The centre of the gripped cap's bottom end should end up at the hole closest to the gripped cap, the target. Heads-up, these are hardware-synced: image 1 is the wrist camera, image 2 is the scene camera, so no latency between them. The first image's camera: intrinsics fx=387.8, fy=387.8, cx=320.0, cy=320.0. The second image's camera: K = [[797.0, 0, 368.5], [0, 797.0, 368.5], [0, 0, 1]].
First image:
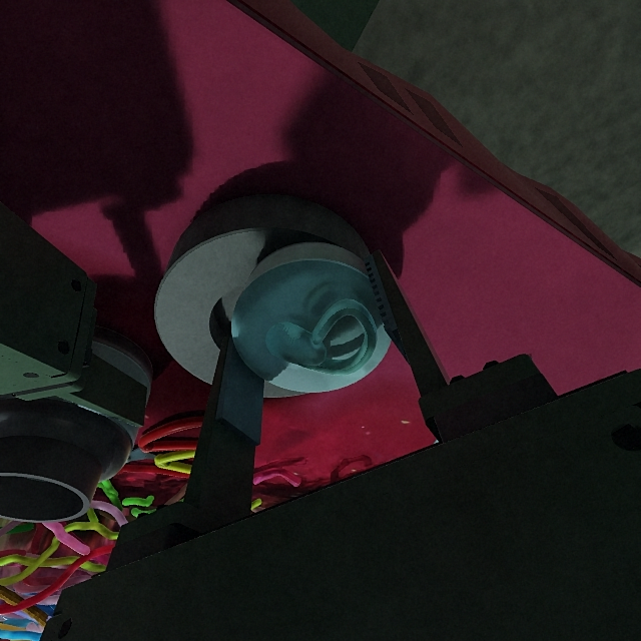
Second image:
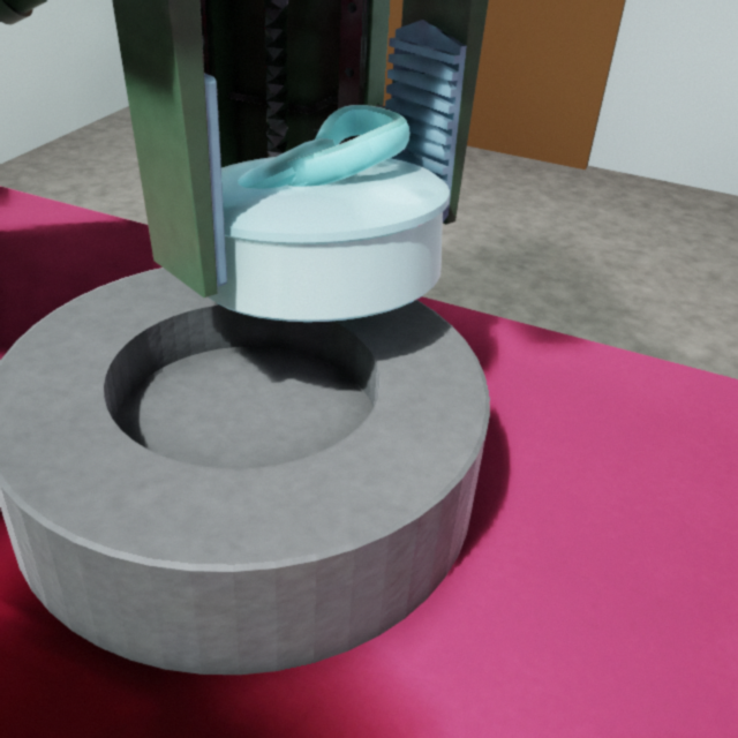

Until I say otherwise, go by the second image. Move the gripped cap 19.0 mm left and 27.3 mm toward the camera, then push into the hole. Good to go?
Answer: No. Swing the gripped cap's tail end 3° right and 8° toward the camera, pivoting on its leading end. Then make that move, and guide it straight in.
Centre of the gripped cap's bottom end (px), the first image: (312, 306)
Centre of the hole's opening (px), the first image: (273, 329)
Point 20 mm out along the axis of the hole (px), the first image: (272, 357)
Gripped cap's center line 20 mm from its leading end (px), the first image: (312, 331)
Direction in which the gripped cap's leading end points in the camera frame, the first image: [-0.02, -0.56, 0.83]
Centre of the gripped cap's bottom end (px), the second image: (319, 272)
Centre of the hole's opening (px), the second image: (245, 374)
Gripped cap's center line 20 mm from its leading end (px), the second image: (316, 198)
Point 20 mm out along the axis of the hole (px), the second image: (242, 305)
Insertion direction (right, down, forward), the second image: [-0.06, 0.80, 0.59]
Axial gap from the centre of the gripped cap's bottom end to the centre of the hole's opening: 13.2 mm
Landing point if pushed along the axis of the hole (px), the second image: (318, 314)
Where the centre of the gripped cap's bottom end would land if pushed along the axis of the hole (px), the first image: (311, 288)

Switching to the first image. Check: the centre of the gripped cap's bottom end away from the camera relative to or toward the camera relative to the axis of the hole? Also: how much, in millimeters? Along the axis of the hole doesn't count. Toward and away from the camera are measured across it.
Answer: 26.9 mm toward

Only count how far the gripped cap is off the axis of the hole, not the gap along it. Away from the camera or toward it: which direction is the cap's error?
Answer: Toward the camera.
